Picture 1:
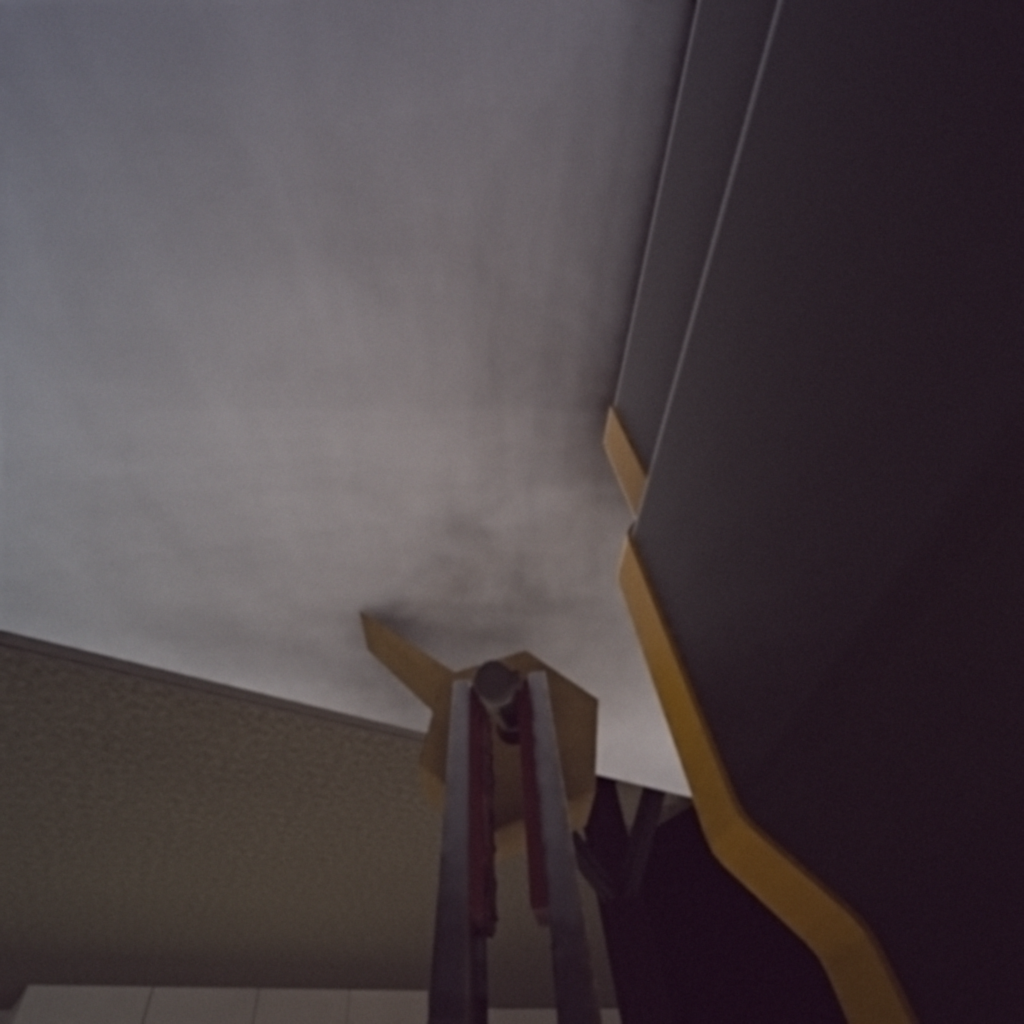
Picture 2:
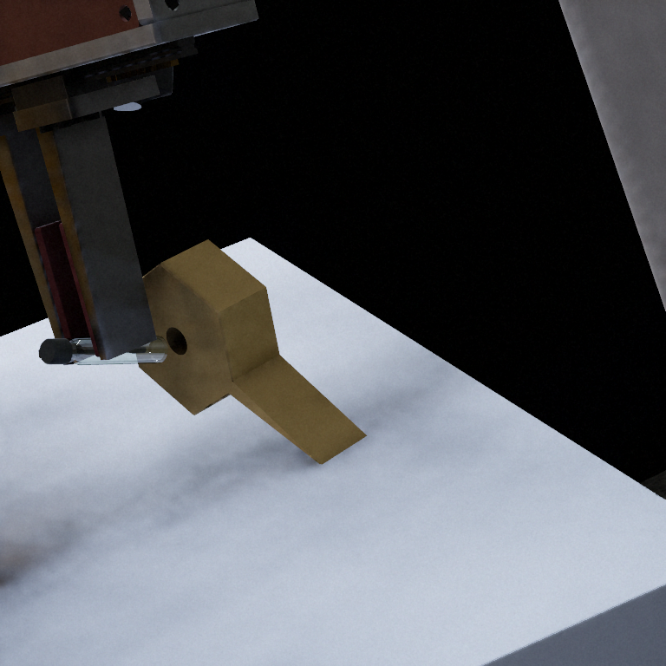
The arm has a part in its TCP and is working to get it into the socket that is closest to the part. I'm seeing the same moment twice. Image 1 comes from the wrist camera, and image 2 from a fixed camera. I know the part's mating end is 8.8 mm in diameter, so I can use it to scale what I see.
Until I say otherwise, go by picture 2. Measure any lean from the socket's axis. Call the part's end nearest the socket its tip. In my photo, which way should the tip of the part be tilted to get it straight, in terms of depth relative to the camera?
Toward the camera
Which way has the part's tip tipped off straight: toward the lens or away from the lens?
Away from the lens, by 14°.
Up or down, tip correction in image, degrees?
Up 19°
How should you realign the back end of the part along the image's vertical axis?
Tilt it down
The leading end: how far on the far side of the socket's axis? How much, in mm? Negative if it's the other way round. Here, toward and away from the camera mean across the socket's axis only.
-1
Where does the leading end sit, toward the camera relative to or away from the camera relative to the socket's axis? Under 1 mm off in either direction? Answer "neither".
neither
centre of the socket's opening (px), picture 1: (513, 728)
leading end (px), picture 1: (511, 714)
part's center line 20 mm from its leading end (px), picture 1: (505, 702)
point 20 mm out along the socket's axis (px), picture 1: (516, 687)
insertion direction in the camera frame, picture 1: [-0.03, 0.77, 0.64]
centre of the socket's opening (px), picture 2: (176, 341)
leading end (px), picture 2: (159, 349)
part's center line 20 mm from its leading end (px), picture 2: (113, 350)
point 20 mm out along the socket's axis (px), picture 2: (131, 365)
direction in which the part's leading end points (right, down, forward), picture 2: [0.64, -0.01, 0.77]
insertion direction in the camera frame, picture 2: [0.67, -0.39, 0.63]
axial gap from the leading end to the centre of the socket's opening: 8 mm
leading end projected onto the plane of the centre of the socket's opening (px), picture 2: (177, 339)
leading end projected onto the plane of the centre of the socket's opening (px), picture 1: (510, 729)
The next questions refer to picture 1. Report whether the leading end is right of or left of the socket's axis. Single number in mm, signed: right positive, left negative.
-1
